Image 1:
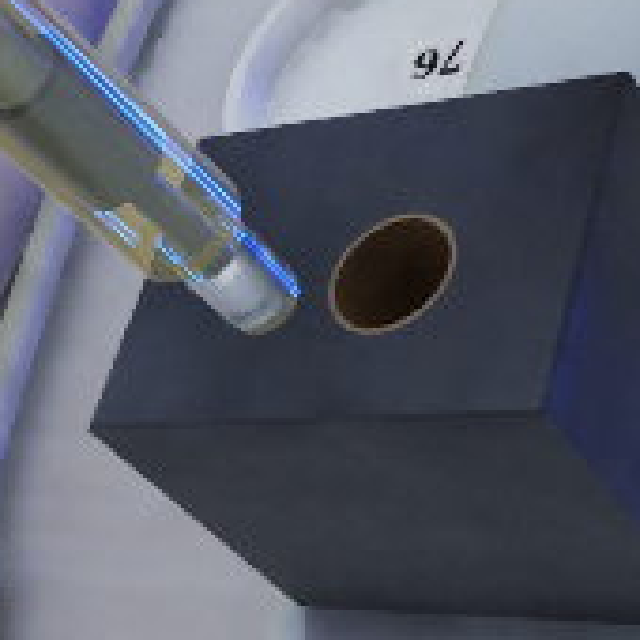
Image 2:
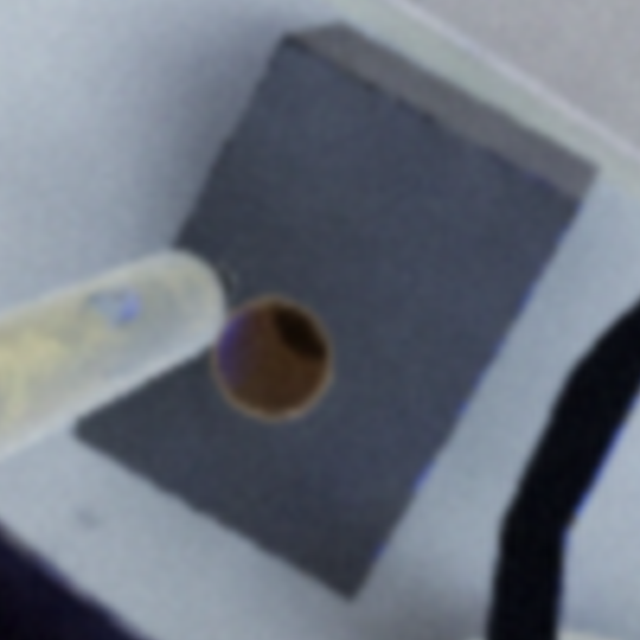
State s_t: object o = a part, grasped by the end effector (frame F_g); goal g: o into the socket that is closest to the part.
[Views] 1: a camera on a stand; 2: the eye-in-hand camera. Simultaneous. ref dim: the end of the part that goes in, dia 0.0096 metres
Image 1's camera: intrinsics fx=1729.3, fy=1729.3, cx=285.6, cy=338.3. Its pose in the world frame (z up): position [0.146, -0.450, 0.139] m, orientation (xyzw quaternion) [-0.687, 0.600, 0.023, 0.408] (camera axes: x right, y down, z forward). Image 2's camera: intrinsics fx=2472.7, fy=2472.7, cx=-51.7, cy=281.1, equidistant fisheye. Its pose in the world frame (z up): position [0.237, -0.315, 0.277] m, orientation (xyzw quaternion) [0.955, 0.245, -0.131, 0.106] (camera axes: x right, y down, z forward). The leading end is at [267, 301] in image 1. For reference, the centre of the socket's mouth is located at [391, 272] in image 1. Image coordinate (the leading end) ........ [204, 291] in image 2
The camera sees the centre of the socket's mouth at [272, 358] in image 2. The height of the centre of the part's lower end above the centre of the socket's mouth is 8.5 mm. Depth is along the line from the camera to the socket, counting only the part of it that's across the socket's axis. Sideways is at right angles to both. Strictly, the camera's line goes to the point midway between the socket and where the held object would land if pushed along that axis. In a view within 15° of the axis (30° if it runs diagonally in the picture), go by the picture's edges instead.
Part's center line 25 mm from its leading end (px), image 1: [71, 122]
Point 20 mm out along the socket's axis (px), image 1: [264, 125]
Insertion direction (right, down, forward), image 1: [0.52, 0.53, 0.67]
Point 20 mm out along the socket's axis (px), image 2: [233, 395]
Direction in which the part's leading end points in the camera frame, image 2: [0.34, -0.11, 0.93]
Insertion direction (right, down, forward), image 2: [0.30, -0.14, 0.94]
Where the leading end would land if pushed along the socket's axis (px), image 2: [222, 278]
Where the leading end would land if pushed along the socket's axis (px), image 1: [321, 357]

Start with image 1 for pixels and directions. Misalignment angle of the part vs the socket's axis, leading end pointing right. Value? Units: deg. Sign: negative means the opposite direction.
2

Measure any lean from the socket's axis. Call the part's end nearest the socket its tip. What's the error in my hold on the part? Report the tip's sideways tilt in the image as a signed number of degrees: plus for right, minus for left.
2°

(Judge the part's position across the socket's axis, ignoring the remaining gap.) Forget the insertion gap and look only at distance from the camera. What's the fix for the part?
Move it away from the camera.

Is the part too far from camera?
No

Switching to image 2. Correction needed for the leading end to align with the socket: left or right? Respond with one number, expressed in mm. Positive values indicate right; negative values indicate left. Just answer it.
5.1

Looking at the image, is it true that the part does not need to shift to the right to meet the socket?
No
